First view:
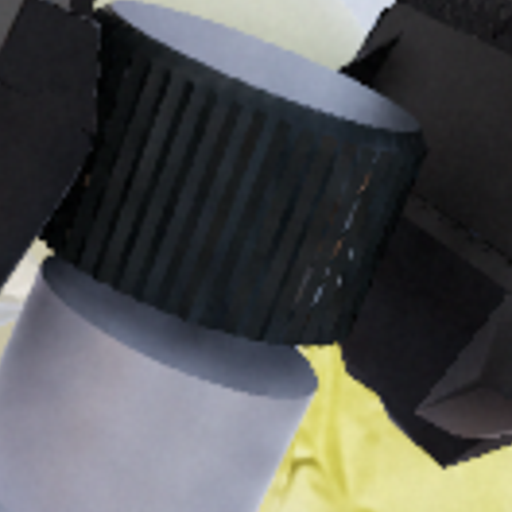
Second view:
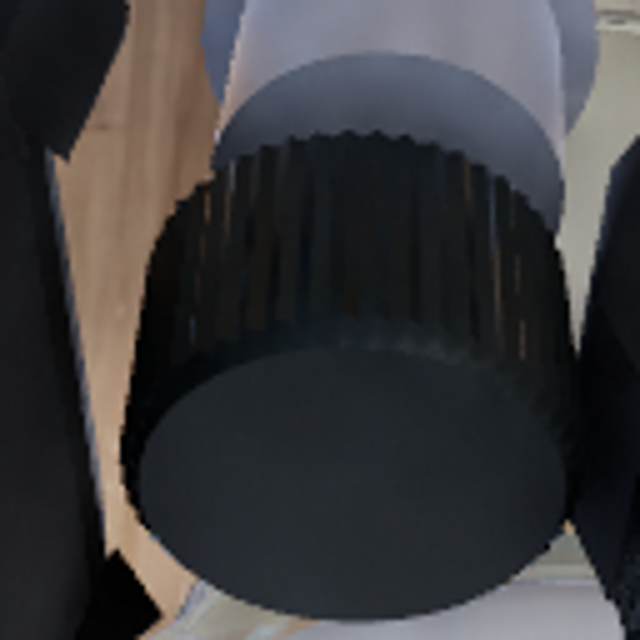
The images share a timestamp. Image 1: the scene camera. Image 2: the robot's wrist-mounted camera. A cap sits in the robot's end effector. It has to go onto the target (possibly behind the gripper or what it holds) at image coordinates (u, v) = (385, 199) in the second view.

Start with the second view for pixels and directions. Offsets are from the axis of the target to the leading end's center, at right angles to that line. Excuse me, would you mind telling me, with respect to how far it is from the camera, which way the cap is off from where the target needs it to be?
Too far from the camera
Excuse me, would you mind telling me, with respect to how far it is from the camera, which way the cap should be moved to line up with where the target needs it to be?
Nearer the camera
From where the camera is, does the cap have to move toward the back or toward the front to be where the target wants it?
front
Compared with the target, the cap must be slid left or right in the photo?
Right
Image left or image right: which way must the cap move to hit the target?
Image right
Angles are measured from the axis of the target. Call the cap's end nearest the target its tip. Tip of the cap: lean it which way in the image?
Right
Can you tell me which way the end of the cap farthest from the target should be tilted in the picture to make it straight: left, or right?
Left
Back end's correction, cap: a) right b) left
b
